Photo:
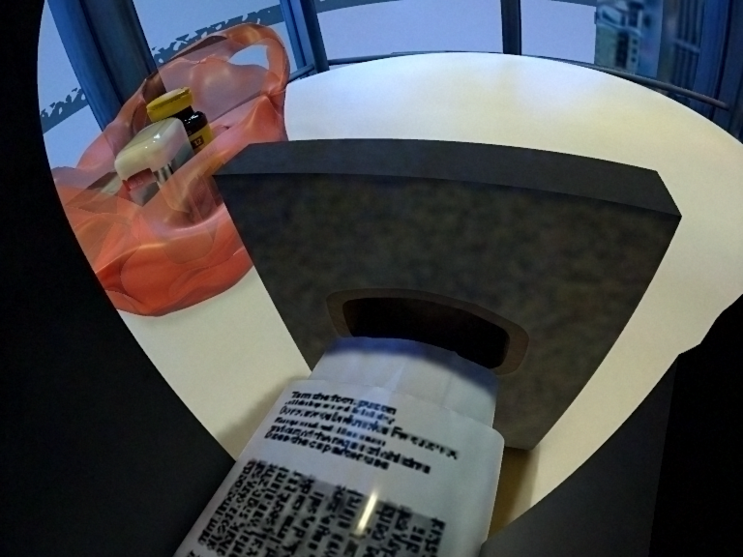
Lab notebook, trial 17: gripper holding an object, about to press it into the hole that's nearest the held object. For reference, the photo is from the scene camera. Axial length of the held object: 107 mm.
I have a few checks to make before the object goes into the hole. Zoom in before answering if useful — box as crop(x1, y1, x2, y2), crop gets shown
crop(160, 137, 580, 557)
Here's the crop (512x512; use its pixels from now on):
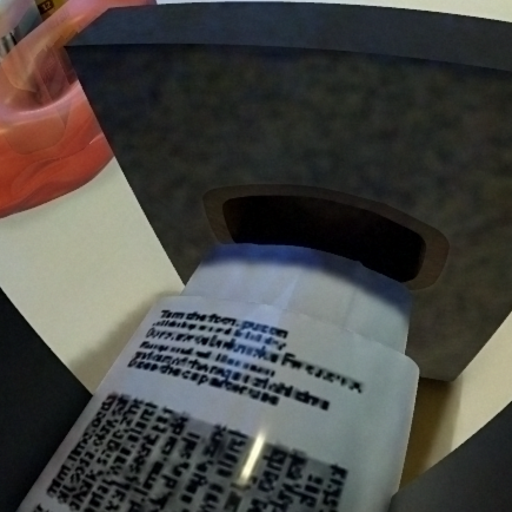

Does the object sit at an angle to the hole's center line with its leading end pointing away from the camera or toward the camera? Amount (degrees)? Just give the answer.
13° away

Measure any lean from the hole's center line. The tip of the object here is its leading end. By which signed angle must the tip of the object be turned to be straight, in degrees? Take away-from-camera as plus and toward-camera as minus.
-13°

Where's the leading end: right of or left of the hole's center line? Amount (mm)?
0.1 mm right

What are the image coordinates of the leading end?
[304, 295]

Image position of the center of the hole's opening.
[320, 243]

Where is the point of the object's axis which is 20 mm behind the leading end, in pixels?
[269, 385]

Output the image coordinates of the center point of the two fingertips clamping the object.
[226, 494]

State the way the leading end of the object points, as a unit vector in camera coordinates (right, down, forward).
[0.34, -0.54, 0.77]

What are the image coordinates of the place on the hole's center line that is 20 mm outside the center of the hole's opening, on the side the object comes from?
[292, 331]

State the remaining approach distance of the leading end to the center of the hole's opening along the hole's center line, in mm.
12.4 mm

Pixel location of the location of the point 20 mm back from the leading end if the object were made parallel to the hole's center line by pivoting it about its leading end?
[270, 394]

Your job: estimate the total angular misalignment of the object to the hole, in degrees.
13
